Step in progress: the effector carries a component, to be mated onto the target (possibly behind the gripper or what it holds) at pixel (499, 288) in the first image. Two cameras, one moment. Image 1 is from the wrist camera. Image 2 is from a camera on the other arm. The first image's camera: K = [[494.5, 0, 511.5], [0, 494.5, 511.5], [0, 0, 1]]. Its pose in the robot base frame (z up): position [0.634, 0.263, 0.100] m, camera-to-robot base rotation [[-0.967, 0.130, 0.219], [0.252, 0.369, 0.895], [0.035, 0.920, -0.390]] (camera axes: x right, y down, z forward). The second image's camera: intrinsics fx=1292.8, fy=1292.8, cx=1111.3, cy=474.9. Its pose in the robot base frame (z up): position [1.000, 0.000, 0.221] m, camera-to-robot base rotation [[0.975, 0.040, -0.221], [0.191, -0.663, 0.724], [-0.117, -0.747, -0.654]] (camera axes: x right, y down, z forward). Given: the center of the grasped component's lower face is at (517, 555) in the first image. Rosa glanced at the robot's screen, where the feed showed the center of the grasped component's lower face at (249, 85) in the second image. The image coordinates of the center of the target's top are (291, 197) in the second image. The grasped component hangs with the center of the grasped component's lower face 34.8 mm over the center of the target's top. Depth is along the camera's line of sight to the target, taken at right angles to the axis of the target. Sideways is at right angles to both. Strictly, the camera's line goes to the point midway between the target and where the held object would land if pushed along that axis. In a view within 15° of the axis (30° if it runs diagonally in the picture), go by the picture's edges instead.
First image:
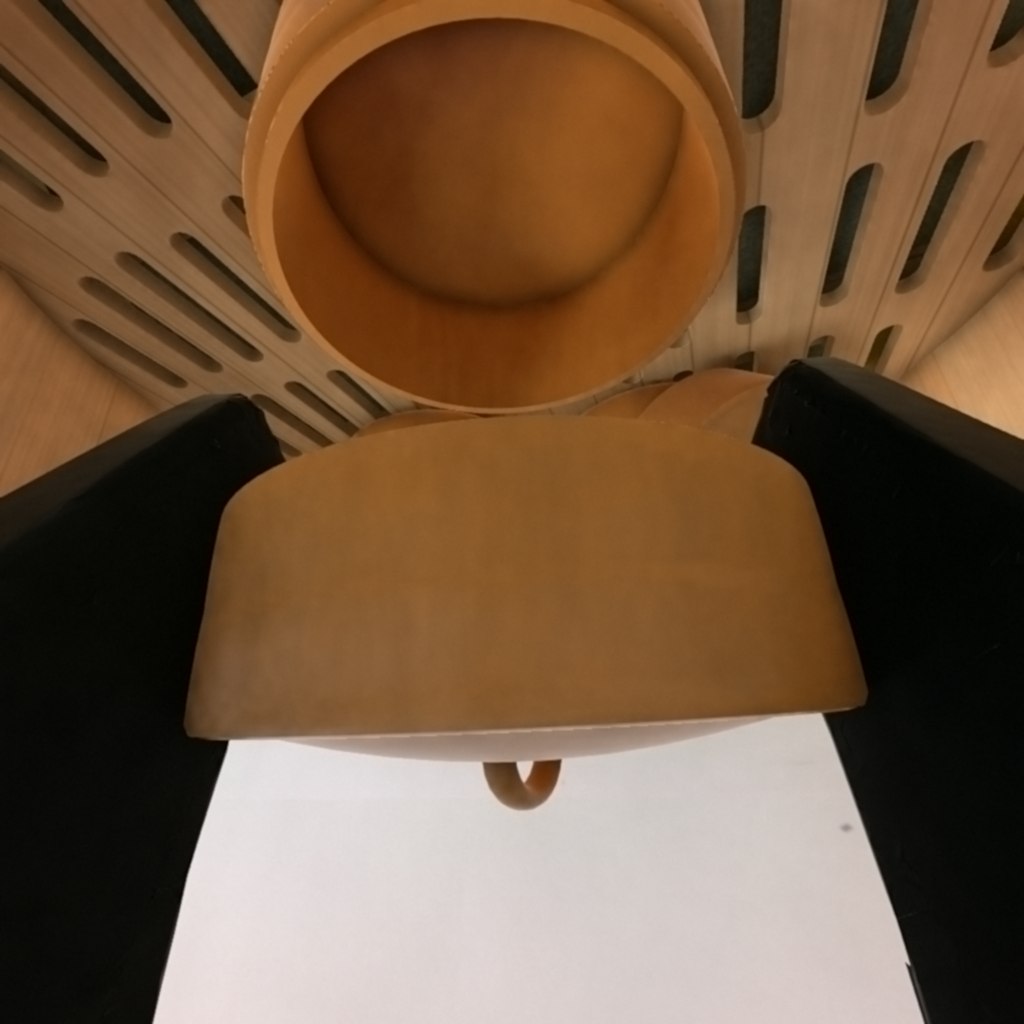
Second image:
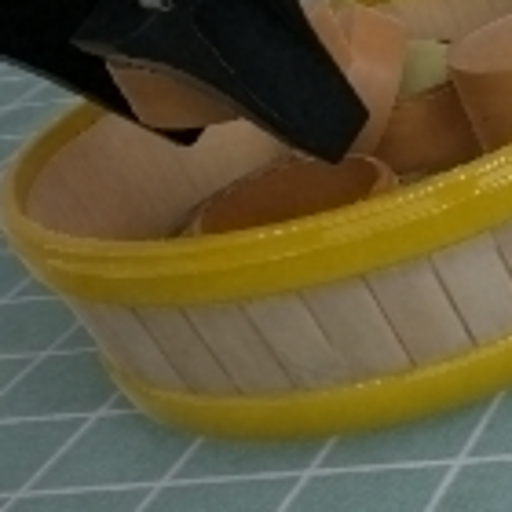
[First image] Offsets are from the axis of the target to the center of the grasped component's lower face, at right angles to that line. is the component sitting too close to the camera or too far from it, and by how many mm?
too far from the camera, 7 mm

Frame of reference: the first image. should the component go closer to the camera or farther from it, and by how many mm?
closer to the camera, 7 mm

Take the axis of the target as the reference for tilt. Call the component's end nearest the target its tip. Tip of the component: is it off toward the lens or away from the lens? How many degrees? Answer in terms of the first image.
Toward the lens, 2°

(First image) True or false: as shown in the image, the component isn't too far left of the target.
True

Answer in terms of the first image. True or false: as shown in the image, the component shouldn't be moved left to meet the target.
False
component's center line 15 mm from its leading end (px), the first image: (523, 689)
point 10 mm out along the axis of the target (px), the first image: (501, 347)
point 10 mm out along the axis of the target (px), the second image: (274, 169)
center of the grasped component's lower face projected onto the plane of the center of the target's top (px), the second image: (308, 185)
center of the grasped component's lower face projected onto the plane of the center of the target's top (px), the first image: (507, 328)
